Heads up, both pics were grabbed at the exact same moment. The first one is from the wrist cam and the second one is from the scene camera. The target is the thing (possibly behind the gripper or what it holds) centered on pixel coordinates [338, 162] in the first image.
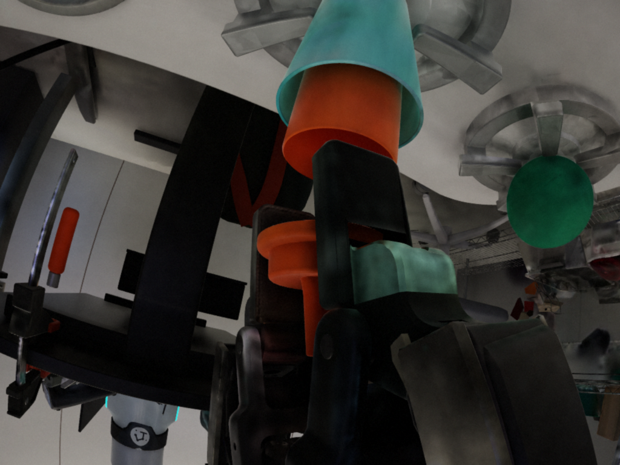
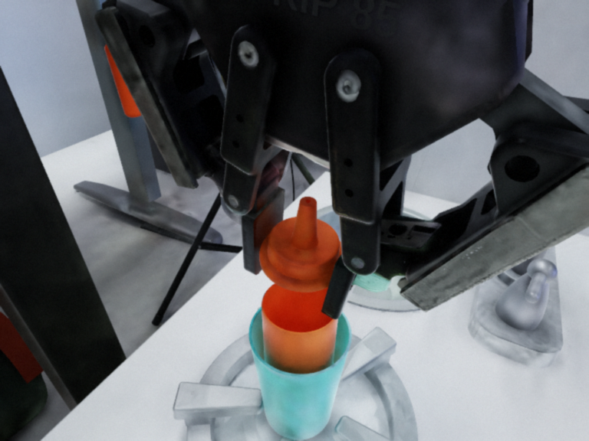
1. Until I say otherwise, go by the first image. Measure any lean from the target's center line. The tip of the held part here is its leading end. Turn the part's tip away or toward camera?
toward
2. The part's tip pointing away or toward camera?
away
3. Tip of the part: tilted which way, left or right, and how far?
8° to the left
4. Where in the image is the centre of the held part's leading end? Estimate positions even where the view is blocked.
[323, 243]
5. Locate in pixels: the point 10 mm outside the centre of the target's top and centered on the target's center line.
[333, 191]
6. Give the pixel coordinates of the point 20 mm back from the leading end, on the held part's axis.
[319, 317]
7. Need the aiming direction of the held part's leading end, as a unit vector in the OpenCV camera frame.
[0.05, -0.94, 0.33]
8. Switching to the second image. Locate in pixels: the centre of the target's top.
[300, 301]
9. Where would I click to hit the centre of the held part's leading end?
[302, 257]
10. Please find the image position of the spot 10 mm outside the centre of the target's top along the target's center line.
[300, 286]
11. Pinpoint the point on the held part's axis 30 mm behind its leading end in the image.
[308, 201]
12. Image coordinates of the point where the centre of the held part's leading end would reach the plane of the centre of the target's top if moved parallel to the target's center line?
[300, 301]
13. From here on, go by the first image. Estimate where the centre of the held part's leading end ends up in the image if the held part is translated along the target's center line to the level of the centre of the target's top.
[337, 161]
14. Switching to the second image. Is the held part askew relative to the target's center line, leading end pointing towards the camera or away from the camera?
Away
